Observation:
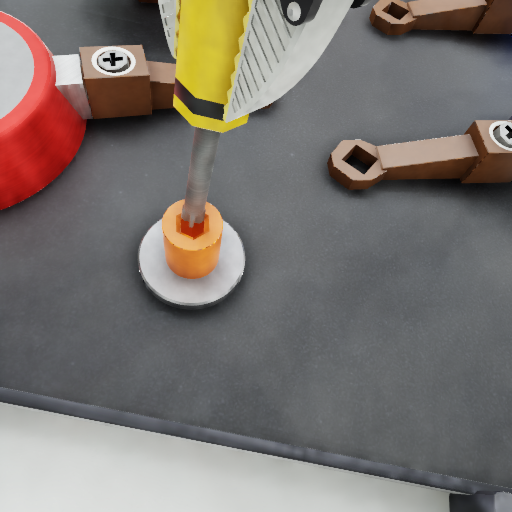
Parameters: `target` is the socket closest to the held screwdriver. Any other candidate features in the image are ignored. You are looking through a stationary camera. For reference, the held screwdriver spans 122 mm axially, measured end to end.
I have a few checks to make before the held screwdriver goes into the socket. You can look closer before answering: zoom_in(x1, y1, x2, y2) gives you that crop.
zoom_in(150, 170, 250, 270)
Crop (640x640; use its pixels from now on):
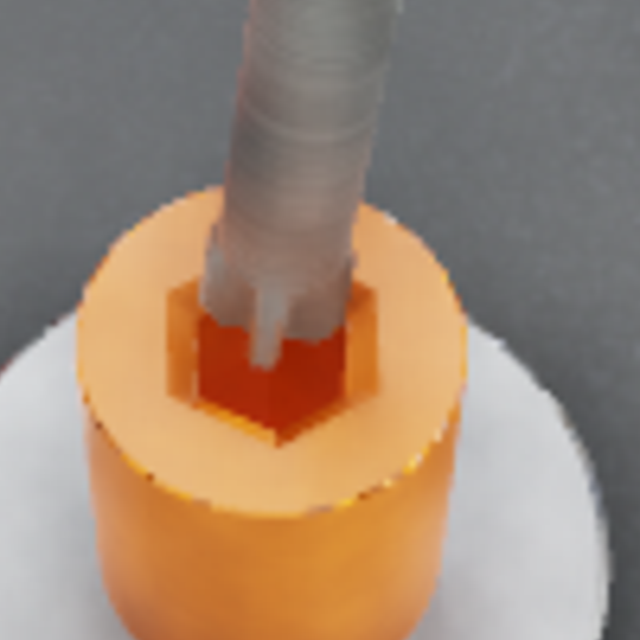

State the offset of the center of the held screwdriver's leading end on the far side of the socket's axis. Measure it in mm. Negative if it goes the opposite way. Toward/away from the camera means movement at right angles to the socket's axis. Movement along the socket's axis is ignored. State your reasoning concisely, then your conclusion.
Lower end at (269, 325), socket at (273, 342)
Gap along the axis ≈ 1.9 mm
Pushed straight in, it lands at (268, 339)
Its miss has a component of 3.0 px away from the camera
Scale that way ≈ 11.96 px/mm
Offset = 3.0 / 11.96 = 0.3 mm
Answer: +0.3

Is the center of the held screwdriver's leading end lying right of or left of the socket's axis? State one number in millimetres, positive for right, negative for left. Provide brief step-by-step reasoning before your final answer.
Lower end at (269, 325), socket at (273, 342)
Gap along the axis ≈ 1.9 mm
Pushed straight in, it lands at (268, 339)
Its miss has a component of 4.5 px left
Scale that way ≈ 14.09 px/mm
Offset = 4.5 / 14.09 = 0.3 mm
Answer: -0.3

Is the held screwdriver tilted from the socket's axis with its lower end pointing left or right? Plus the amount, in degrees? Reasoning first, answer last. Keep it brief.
Lower end at (269, 325)
30 mm back along its center line: (318, 43)
If it were straight, that would be at (270, 70)
The difference has a component of 47.7 px right
At about 16.37 px/mm, that's 47.7 / 16.37 = 2.9 mm
Its rear end leans asin(2.9 / 30) = 6° that way, so its lower end points left
Answer: left, 6 degrees

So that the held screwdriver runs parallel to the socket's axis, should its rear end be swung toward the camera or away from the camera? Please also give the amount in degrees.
toward, 4 degrees

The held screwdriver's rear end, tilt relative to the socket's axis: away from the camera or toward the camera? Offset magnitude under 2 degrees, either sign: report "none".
away

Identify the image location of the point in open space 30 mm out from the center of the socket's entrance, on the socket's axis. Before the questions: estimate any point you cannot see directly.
(275, 92)

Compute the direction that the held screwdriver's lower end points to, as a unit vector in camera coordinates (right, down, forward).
[-0.23, 0.51, 0.83]

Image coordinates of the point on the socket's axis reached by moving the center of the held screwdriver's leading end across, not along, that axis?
(273, 328)

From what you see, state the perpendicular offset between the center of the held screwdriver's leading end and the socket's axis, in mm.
0.4 mm
